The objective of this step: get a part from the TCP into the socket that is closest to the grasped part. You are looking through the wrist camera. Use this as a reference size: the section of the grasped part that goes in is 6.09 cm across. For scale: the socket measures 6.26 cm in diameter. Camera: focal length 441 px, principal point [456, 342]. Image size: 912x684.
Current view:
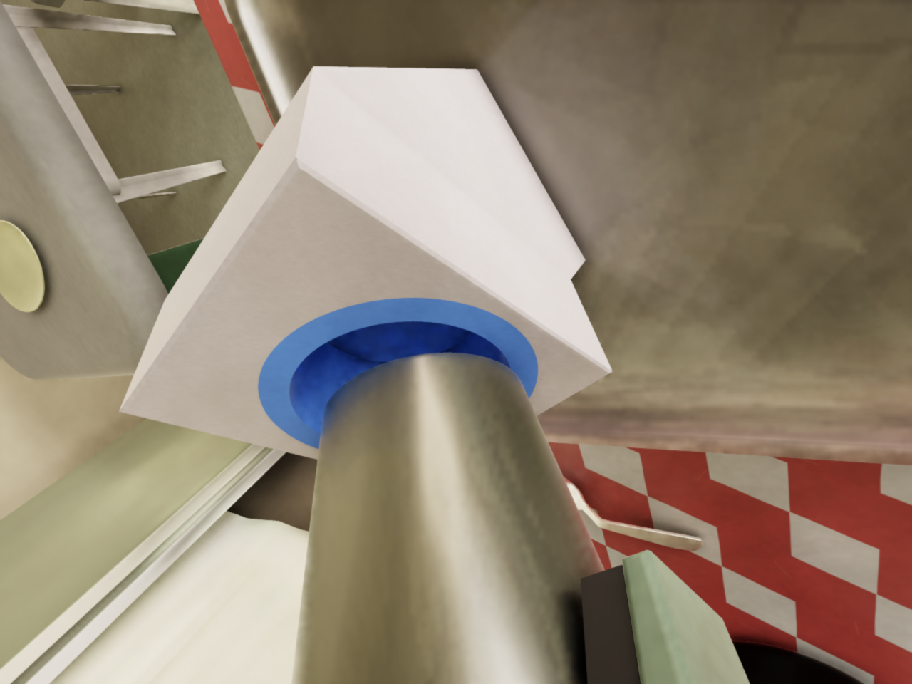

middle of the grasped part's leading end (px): [426, 412]
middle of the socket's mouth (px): [404, 396]
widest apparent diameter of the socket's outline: 223 px
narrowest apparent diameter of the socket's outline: 126 px
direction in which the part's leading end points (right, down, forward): [-0.18, -0.78, 0.60]
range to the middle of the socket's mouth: 12.9 cm
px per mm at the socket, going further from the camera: 1.9
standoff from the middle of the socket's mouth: 7.8 mm
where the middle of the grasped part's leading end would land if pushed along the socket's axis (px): [423, 388]
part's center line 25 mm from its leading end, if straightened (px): [436, 503]
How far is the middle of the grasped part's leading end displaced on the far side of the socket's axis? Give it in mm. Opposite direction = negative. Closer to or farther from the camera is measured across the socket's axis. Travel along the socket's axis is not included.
-3.0
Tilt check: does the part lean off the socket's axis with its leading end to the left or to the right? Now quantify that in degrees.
2° left
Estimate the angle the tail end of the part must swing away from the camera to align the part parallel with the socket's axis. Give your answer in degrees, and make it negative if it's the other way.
-2
